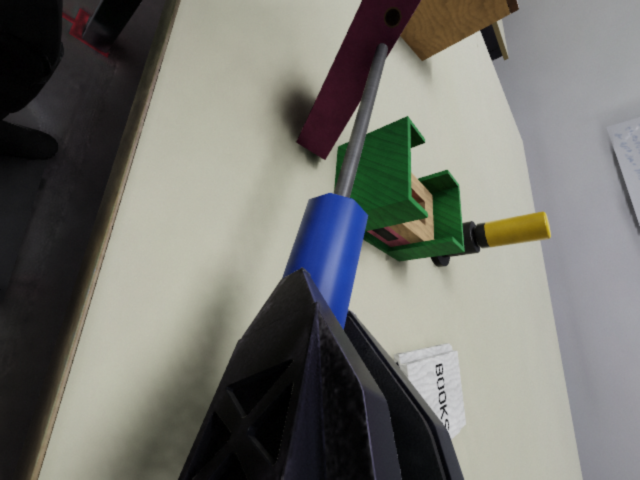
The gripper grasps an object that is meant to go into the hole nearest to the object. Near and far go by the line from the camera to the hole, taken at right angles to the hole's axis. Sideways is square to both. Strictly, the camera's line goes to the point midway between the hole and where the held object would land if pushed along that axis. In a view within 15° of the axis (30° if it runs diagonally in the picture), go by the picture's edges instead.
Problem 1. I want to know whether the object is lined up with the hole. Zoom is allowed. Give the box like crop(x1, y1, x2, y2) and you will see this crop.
crop(330, 0, 440, 110)
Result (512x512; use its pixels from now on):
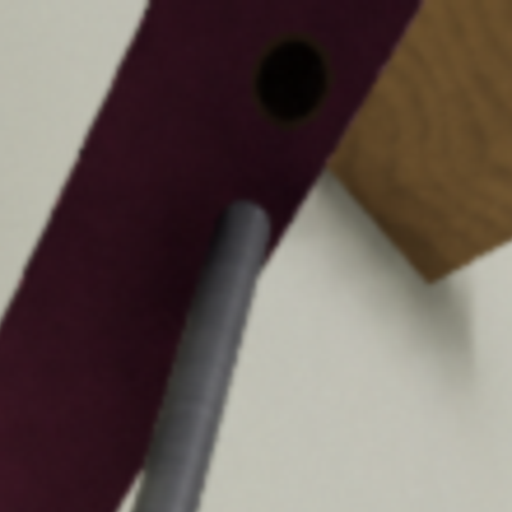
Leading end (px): (245, 218)
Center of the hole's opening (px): (291, 81)
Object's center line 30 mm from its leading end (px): (181, 449)
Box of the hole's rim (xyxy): [257, 41, 325, 120]
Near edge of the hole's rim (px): (311, 46)
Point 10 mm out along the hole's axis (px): (264, 124)
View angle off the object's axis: 28°
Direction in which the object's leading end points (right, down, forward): [0.24, -0.83, 0.49]
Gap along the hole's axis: 1.5 mm
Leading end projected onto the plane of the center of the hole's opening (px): (249, 211)
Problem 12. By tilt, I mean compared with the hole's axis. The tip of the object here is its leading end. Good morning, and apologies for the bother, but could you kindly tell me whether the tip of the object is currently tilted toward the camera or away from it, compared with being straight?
Toward
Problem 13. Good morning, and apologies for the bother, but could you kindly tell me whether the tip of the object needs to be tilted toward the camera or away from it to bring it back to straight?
Away
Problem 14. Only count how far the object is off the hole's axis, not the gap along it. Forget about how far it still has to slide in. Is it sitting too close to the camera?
No
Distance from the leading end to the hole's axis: 9.3 mm
